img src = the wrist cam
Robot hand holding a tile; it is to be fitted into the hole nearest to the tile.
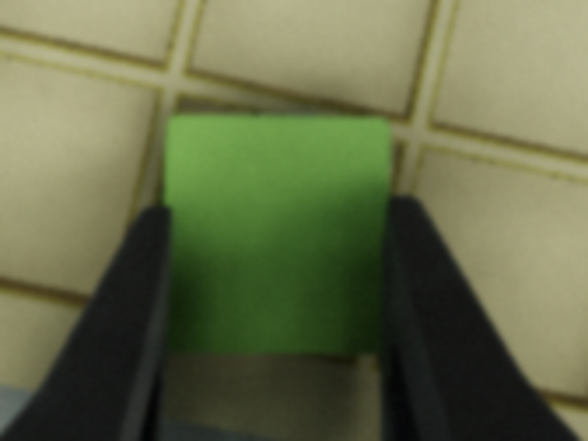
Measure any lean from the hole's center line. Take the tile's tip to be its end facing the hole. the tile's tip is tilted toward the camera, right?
no

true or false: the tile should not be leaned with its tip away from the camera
true

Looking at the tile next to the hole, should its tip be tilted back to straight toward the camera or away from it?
Its tip should be tilted back toward the camera.

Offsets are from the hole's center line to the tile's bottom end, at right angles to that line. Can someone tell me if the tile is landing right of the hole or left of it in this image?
It's landing right of it.

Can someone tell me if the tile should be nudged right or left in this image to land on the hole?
It should be nudged left.

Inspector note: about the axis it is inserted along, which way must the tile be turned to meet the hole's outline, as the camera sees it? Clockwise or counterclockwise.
clockwise

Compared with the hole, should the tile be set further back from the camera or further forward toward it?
Further back
